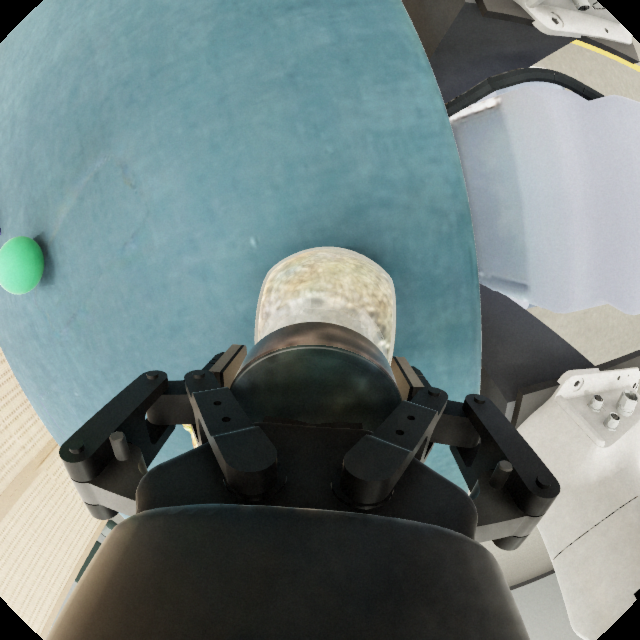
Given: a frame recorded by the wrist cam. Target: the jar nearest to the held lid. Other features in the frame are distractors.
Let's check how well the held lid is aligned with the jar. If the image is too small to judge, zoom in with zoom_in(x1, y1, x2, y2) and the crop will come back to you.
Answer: zoom_in(170, 220, 440, 490)
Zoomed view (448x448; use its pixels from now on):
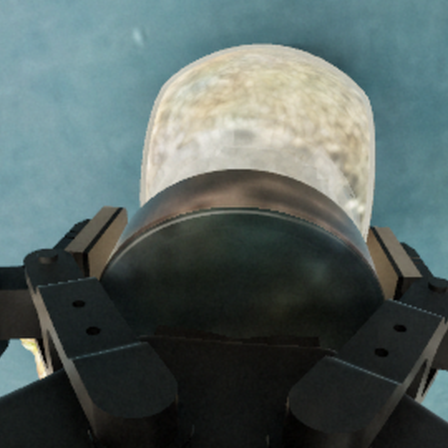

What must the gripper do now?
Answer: Swing the held lid's rear end 3° to the left and 4° away from the viewer, pivoting on its leading end. Shift the held lid 1.4 mm toward the viewer. Then push it straight on.
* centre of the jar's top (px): (243, 273)
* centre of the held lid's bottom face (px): (241, 291)
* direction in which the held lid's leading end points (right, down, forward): [0.02, -0.33, 0.94]
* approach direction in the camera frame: [0.09, -0.39, 0.92]
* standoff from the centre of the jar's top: 5.7 mm
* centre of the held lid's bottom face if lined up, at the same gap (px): (241, 286)
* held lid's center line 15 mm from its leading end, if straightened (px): (234, 331)
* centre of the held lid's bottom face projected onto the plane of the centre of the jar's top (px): (244, 278)
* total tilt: 5°
